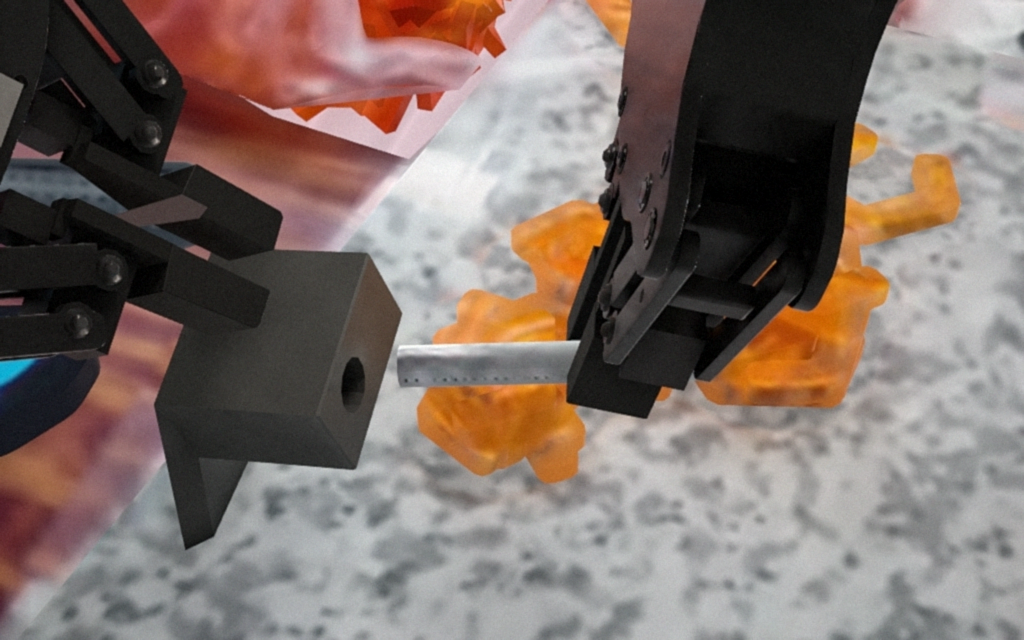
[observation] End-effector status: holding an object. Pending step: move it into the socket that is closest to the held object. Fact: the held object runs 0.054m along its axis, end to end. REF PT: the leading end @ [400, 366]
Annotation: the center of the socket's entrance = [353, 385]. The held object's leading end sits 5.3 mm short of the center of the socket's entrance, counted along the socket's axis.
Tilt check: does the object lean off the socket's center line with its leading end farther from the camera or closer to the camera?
Closer

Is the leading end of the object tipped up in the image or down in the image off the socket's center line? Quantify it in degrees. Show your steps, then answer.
Leading end at [400, 366]
20 mm back along its center line: [508, 363]
If it were straight, that would be at [502, 372]
The difference has a component of 9.4 px up in the image
At about 5.49 px/mm, that's 9.4 / 5.49 = 1.7 mm
Its tail end leans asin(1.7 / 20) = 5° that way, so its leading end points down in the image
So: Down, 5 degrees

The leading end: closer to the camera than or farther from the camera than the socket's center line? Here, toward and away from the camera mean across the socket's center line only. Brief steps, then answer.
Leading end at [400, 366], socket at [353, 385]
Gap along the axis ≈ 5.3 mm
Pushed straight in, it lands at [374, 365]
Its miss has a component of 20.0 px farther from the camera
Scale that way ≈ 2.25 px/mm
Offset = 20.0 / 2.25 = 8.9 mm
So: Farther

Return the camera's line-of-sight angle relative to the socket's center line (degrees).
65 degrees

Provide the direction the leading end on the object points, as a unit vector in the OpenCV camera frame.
[-0.99, 0.03, 0.12]

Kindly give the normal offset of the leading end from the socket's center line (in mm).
9.7 mm
